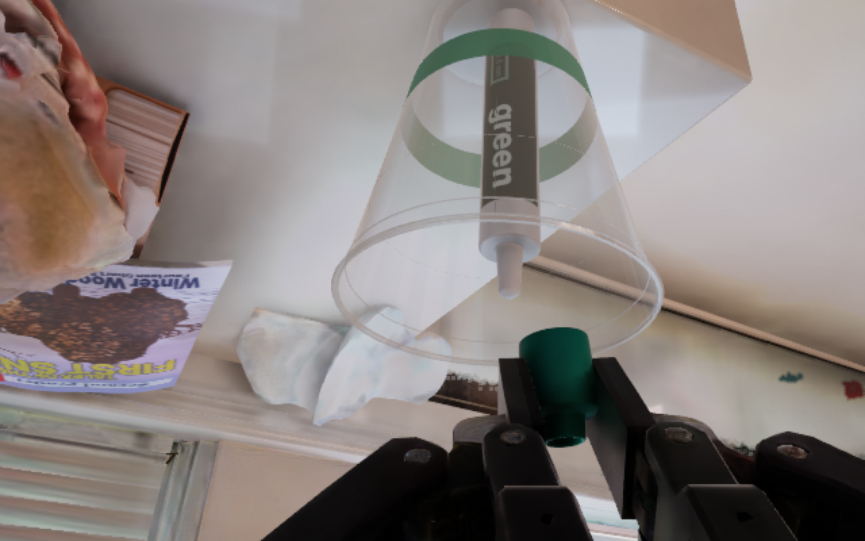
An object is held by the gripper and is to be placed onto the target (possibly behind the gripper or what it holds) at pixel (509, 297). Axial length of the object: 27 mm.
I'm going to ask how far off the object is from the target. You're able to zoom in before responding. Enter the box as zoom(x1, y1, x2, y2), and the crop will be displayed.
zoom(430, 260, 660, 490)
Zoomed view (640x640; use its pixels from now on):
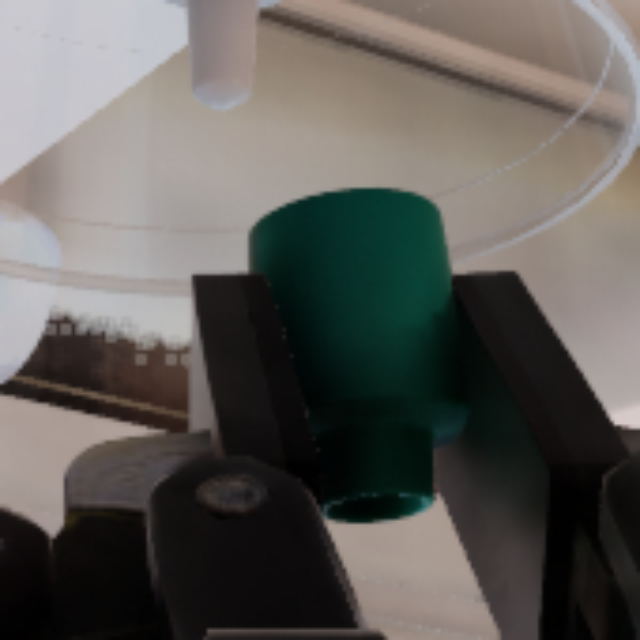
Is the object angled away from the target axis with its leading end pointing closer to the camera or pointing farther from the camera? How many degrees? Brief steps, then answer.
Leading end at (342, 223)
20 mm back along its center line: (365, 428)
If it were straight, that would be at (348, 430)
The difference has a component of 1.8 px closer to the camera
At about 3.33 px/mm, that's 1.8 / 3.33 = 0.5 mm
Its tail end leans asin(0.5 / 20) = 1° that way, so its leading end points farther from the camera
Answer: Farther, 1°
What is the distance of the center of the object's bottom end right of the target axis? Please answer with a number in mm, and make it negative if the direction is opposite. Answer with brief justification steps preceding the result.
Leading end at (342, 223), target at (221, 105)
Gap along the axis ≈ 12.7 mm
Pushed straight on, it lands at (339, 103)
Its miss has a component of 118.3 px right
Scale that way ≈ 10.23 px/mm
Offset = 118.3 / 10.23 = 11.6 mm
Answer: 11.6
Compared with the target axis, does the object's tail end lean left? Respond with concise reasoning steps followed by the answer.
Leading end at (342, 223)
20 mm back along its center line: (365, 428)
If it were straight, that would be at (348, 430)
The difference has a component of 17.1 px right
At about 11.4 px/mm, that's 17.1 / 11.4 = 1.5 mm
Its tail end leans asin(1.5 / 20) = 4° that way, so its leading end points left
Answer: No
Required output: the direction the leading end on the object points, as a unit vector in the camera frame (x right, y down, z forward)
[0.00, -0.86, 0.52]
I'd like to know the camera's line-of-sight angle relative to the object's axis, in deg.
66°
